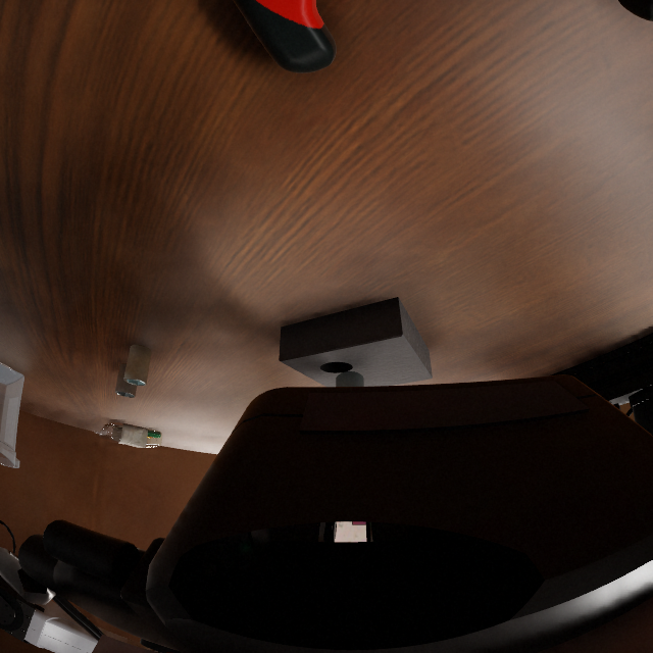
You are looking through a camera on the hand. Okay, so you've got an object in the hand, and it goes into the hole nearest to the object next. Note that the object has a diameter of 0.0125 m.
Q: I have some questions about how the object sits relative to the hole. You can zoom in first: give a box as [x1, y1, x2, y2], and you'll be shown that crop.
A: [280, 300, 390, 410]
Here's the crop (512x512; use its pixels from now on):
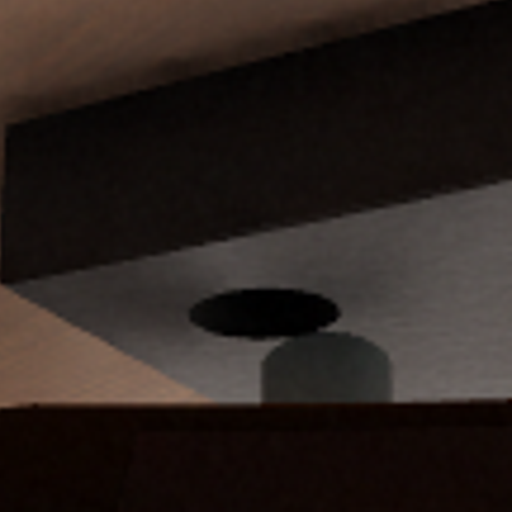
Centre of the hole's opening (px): (264, 315)
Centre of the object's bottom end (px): (326, 362)
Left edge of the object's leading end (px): (261, 363)
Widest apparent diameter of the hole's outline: 151 px
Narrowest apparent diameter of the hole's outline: 51 px
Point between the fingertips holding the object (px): (329, 506)
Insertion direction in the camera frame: [0.00, -0.89, 0.46]
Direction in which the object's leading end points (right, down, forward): [0.02, -0.78, 0.63]
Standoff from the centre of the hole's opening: 5.0 mm
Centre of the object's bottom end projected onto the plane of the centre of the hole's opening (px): (324, 313)
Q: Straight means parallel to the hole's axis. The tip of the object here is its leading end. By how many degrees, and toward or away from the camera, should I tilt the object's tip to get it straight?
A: 12 degrees, toward the camera.
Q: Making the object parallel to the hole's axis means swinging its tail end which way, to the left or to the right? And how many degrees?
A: Right, 1°
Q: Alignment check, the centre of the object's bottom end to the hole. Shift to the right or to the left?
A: Left
